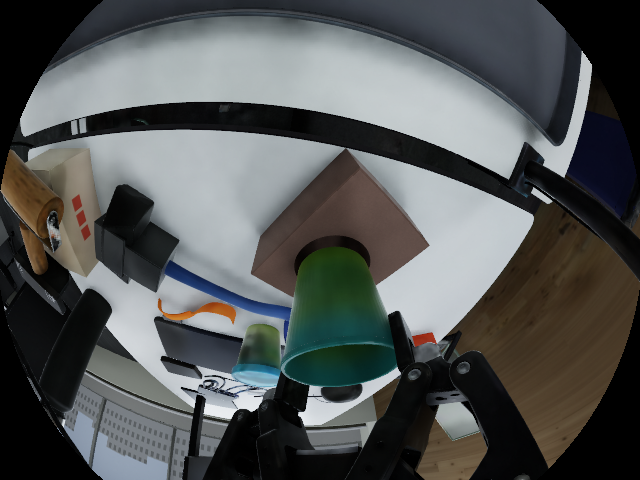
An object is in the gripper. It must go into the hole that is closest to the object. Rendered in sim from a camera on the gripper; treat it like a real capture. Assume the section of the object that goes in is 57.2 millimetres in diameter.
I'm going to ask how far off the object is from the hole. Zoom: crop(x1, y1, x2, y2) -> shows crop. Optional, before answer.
crop(250, 190, 480, 420)
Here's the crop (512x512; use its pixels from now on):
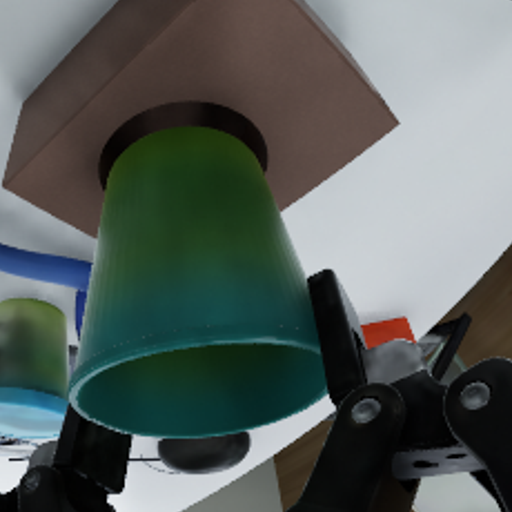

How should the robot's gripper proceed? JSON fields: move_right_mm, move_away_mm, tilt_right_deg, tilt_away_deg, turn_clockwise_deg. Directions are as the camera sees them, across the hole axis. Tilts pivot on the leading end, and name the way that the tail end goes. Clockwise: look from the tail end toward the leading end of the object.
{"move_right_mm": 0.5, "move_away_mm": -2.8, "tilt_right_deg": 1, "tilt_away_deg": 1, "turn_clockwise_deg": 0}

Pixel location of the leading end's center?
(184, 183)

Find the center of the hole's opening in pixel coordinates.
(184, 171)

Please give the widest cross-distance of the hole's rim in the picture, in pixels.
170

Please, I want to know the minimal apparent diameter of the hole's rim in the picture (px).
124

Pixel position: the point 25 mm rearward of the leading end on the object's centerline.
(191, 240)

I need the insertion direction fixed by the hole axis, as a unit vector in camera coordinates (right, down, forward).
[-0.06, -0.59, 0.81]

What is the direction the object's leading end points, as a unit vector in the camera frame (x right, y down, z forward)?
[-0.04, -0.58, 0.81]

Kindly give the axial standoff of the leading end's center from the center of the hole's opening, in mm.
3.2

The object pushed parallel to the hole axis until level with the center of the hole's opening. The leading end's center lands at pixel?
(183, 177)
